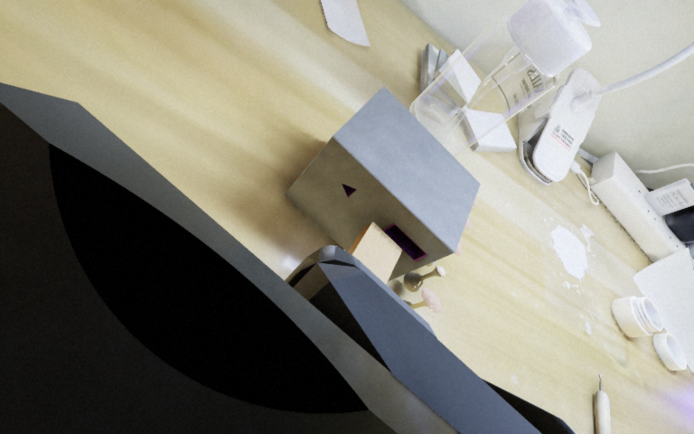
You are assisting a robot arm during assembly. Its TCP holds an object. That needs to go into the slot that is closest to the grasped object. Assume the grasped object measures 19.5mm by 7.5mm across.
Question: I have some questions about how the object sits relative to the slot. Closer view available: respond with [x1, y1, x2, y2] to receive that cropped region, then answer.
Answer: [310, 150, 450, 290]
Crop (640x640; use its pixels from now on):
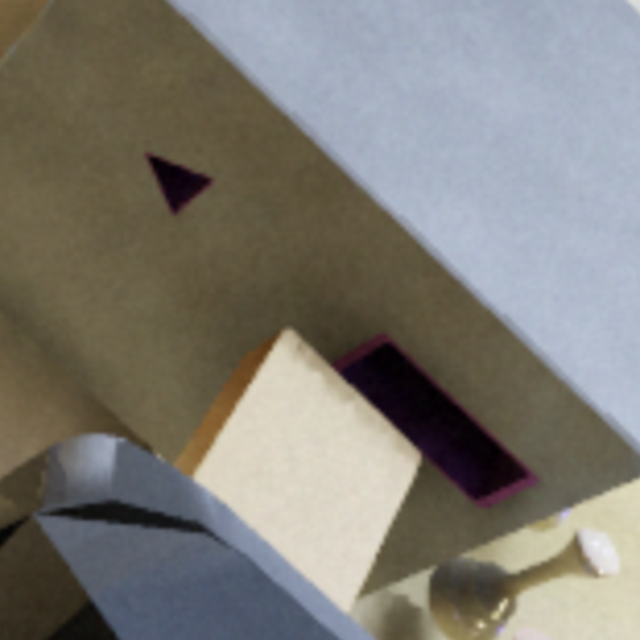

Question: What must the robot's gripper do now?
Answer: Tilt the object's tail end 3.8 deg farther from the camera, pivoting on its leading end. Move the object 10 mm right and 2 mm farther from the camera. Then guide it straight in.

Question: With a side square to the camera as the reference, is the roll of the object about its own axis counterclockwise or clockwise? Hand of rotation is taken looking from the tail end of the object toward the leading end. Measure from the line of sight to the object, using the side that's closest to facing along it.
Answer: clockwise
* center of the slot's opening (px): [433, 423]
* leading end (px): [334, 403]
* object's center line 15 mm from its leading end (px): [278, 504]
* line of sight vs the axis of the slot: 49.1 deg
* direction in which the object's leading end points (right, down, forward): [0.42, -0.59, 0.69]
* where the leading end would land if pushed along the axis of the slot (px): [357, 364]
